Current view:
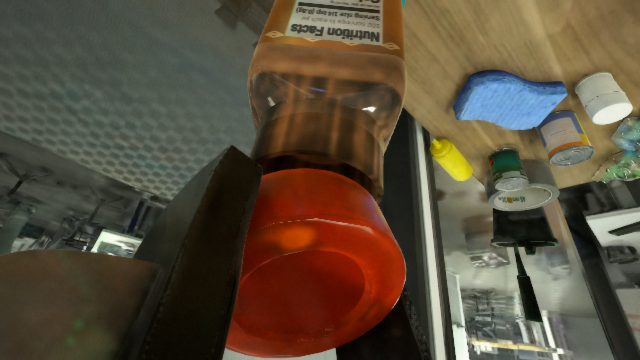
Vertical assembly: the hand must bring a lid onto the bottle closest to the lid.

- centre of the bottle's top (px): [312, 192]
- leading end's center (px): [297, 246]
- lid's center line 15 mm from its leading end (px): [305, 300]
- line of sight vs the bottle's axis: 62°
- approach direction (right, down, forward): [0.12, -0.85, 0.51]
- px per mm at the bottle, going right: 3.7
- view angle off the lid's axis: 45°
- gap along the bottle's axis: 14.6 mm
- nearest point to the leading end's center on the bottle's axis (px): [304, 245]
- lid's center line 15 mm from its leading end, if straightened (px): [286, 313]
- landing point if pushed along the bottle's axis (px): [306, 195]

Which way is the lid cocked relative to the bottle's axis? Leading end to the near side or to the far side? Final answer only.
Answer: far side

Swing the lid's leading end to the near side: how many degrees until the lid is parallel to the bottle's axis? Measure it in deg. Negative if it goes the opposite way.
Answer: 30

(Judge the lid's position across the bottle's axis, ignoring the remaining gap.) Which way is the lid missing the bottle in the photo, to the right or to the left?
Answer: It's missing it to the left.

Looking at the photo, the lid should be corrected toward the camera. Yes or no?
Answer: Yes

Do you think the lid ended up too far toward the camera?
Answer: No

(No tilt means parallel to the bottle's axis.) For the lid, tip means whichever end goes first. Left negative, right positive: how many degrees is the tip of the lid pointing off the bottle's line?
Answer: -13°

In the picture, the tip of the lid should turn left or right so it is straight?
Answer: right
